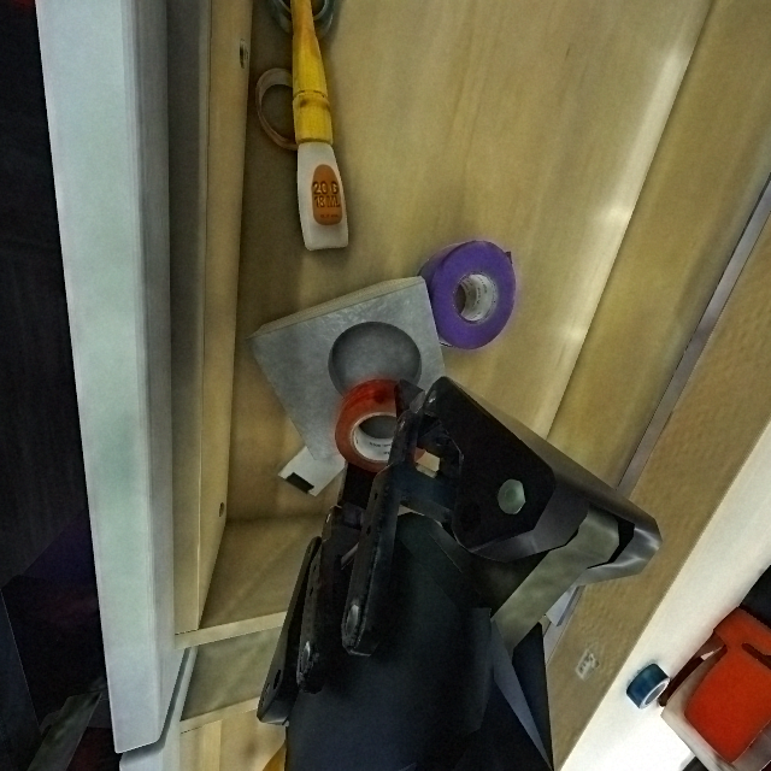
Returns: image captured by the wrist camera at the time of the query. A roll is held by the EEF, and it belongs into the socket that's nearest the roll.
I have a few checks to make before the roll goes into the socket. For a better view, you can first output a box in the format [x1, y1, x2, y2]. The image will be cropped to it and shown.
[200, 260, 490, 550]
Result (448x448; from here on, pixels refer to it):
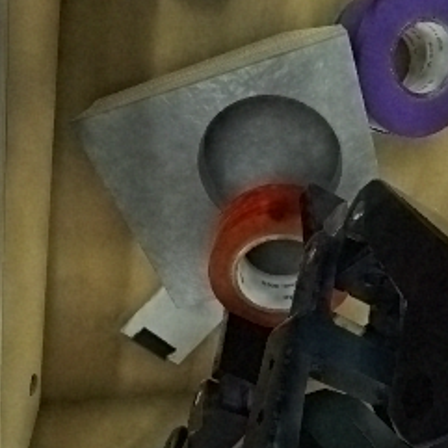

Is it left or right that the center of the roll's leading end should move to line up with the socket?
left

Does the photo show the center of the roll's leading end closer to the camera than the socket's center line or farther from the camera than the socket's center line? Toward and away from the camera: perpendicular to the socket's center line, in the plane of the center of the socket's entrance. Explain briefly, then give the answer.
Leading end at (282, 242), socket at (269, 167)
Gap along the axis ≈ 5.1 mm
Pushed straight in, it lands at (282, 235)
Its miss has a component of 66.7 px farther from the camera
Scale that way ≈ 2.27 px/mm
Offset = 66.7 / 2.27 = 29.4 mm
So: farther

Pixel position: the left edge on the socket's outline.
(195, 163)

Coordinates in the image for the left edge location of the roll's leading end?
(213, 239)

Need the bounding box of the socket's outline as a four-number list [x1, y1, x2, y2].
[197, 94, 342, 228]

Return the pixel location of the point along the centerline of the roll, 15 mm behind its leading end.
(281, 267)

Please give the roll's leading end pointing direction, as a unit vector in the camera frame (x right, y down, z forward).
[0.00, -0.49, 0.87]

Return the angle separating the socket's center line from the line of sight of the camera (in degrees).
25 degrees

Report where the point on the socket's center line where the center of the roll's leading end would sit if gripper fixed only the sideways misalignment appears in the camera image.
(268, 173)
